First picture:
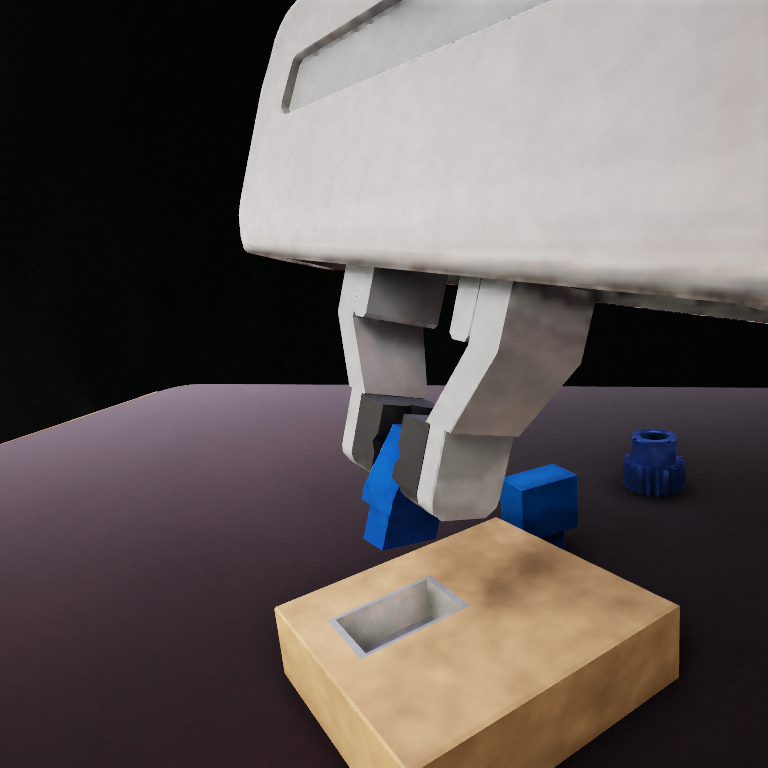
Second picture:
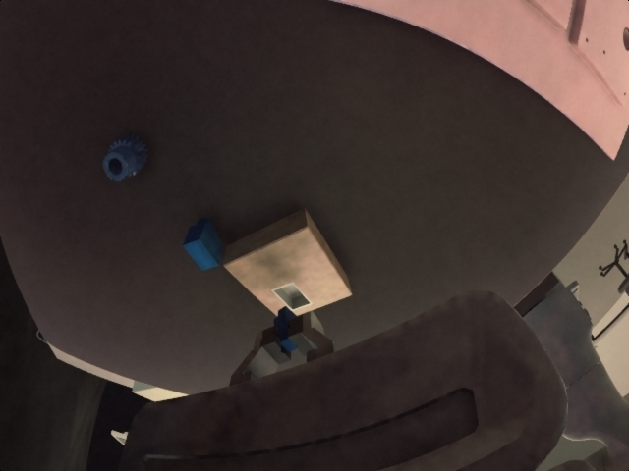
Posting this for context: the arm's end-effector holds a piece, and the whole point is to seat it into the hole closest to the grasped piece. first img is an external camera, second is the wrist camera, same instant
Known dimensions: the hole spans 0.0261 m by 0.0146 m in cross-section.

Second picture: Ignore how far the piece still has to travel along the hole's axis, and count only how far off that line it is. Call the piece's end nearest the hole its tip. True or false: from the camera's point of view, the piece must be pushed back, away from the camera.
True
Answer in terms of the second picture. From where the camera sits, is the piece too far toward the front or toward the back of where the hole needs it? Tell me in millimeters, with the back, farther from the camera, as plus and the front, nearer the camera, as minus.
-2.2 mm
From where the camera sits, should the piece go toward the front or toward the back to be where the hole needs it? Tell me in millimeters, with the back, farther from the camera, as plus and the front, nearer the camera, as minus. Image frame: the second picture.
+2.2 mm
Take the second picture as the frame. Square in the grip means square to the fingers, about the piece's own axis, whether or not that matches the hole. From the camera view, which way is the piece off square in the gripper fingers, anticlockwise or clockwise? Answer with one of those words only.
anticlockwise
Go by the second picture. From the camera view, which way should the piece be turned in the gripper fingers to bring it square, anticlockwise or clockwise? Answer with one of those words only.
clockwise
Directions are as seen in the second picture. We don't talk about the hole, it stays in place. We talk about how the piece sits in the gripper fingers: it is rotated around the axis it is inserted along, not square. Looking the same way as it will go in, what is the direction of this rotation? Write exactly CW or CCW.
CCW
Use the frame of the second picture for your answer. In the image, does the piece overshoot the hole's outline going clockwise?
No.
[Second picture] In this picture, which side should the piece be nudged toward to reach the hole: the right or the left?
It should be nudged toward the right.
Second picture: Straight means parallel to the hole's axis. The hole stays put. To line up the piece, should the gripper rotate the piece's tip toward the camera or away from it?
Rotate the tip 16.8° toward the camera.
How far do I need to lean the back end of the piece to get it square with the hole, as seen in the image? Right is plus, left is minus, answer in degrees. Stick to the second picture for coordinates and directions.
3.4°
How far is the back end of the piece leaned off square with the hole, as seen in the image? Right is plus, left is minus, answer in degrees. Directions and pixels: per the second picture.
-3.4°
